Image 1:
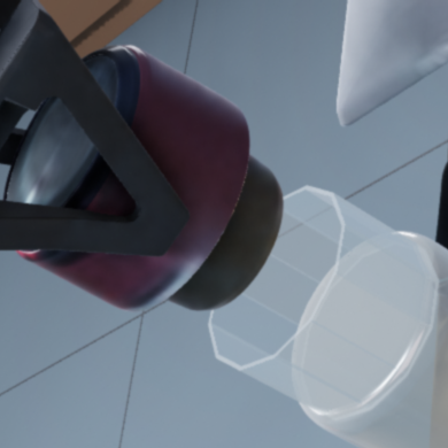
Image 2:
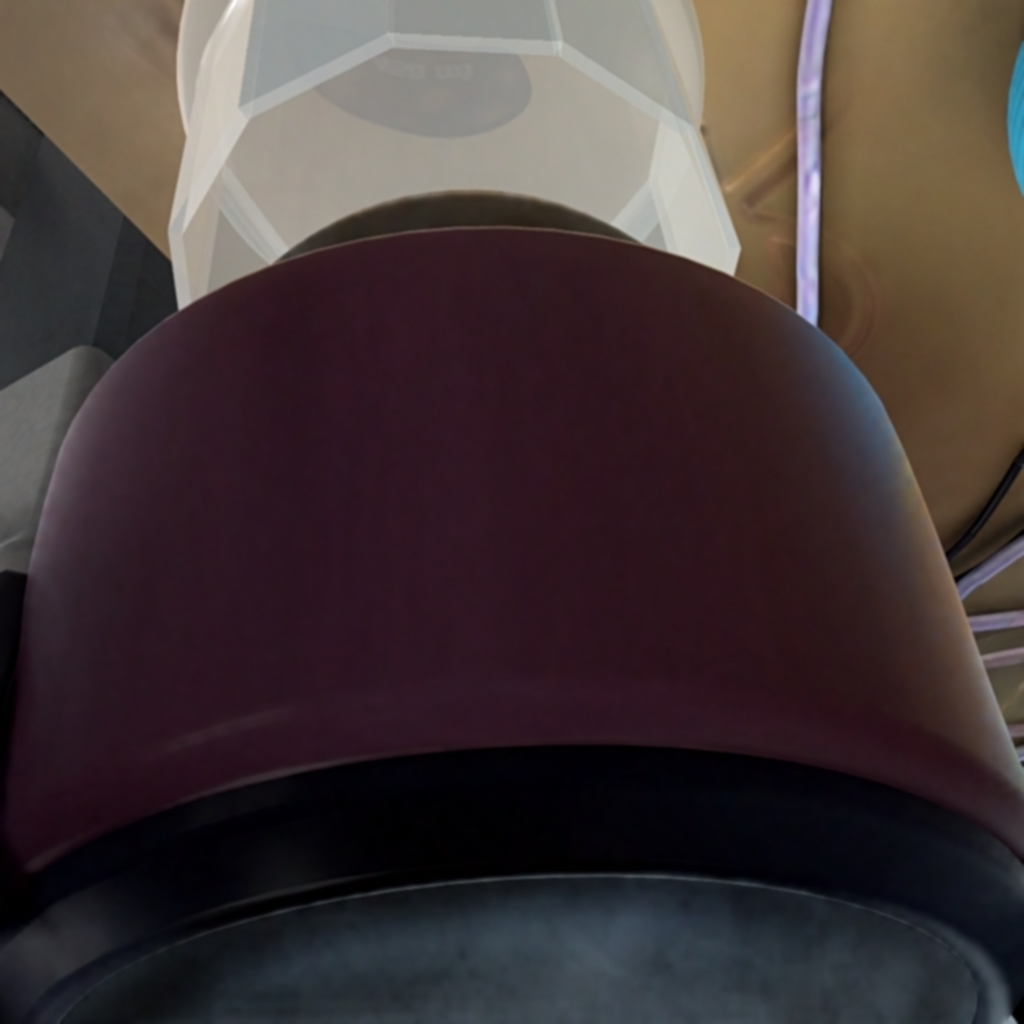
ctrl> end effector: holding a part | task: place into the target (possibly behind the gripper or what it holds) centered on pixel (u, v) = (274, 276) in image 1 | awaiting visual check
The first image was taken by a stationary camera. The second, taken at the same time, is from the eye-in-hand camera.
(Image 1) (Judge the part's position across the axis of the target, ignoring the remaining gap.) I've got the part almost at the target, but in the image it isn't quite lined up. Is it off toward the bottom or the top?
top
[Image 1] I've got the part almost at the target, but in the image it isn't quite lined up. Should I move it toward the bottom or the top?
bottom
